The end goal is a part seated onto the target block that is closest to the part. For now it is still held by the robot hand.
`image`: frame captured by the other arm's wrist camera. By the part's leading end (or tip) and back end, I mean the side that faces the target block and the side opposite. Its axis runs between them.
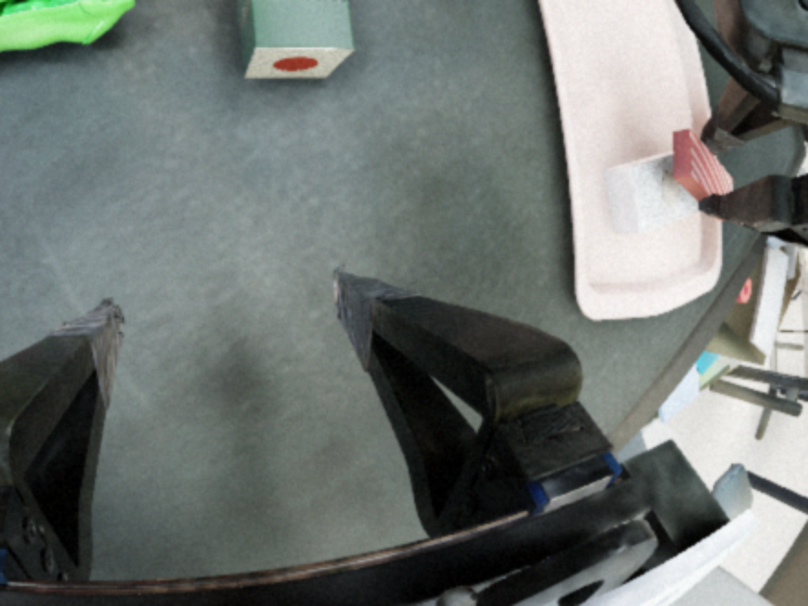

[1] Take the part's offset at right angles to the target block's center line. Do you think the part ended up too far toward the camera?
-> No
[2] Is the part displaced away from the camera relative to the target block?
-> Yes
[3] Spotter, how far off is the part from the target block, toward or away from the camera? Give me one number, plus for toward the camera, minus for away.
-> -6.2 mm
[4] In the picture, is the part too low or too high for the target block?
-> It's too high in the picture.
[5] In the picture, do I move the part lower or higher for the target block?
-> Move it lower in the picture.
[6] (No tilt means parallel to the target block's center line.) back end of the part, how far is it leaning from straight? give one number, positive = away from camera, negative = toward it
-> +13.6°
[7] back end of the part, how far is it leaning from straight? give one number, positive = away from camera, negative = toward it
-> +13.6°
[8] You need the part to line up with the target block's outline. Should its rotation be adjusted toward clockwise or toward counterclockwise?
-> It should be adjusted toward counterclockwise.
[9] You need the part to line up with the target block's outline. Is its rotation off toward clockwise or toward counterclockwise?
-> It's off toward clockwise.
